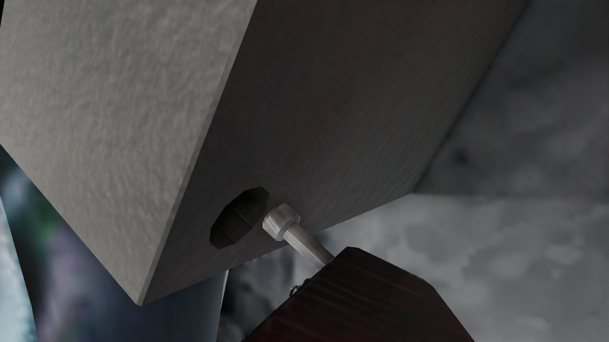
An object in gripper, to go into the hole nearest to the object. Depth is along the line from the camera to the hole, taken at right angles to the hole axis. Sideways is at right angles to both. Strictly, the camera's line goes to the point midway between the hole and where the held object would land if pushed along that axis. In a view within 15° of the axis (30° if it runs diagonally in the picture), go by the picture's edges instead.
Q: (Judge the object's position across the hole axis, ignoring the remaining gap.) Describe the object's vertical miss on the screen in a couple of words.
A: Too far up

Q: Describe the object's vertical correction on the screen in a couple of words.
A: Move it down

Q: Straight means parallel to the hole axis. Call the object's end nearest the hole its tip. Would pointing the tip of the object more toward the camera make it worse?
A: Yes
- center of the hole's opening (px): (239, 218)
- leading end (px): (272, 213)
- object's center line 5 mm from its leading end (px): (301, 241)
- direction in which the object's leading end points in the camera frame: [-0.72, -0.63, 0.28]
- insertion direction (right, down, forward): [-0.69, -0.59, 0.42]
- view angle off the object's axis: 74 deg
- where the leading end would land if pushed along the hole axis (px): (256, 199)
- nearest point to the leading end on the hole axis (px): (255, 233)
